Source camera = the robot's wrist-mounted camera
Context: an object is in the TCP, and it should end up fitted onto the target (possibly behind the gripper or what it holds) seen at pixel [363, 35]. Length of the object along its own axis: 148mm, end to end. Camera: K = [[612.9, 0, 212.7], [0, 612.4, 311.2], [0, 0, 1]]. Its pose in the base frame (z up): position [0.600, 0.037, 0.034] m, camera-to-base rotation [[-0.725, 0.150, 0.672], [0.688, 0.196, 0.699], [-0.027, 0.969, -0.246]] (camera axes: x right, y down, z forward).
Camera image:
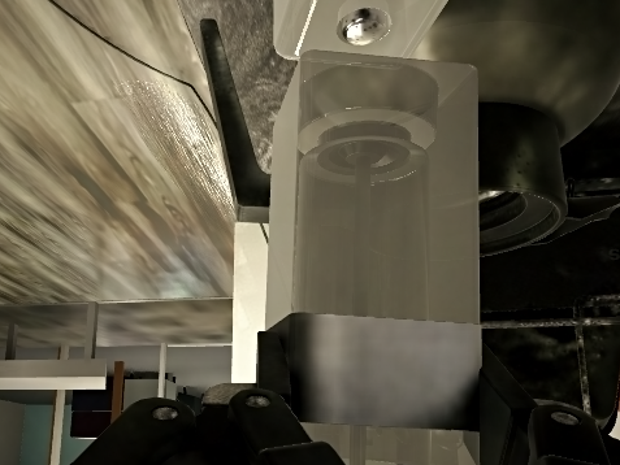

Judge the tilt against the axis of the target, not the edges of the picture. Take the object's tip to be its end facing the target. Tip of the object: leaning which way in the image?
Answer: Right
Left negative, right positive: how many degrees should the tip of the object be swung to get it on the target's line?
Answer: -3°
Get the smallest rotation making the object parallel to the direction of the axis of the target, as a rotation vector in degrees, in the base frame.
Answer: [3, -5, 0]
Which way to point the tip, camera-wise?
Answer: Away from the camera.
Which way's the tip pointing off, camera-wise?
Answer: Toward the camera.
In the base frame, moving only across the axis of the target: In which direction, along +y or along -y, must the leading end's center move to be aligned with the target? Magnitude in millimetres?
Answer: +y, 0.9 mm
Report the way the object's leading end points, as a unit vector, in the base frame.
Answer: [-0.09, -0.05, -0.99]
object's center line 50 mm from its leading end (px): (361, 265)
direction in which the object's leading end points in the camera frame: [0.05, -0.99, 0.15]
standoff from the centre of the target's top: 22.2 mm
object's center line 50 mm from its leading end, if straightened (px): (370, 261)
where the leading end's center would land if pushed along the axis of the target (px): (361, 34)
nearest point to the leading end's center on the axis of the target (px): (366, 100)
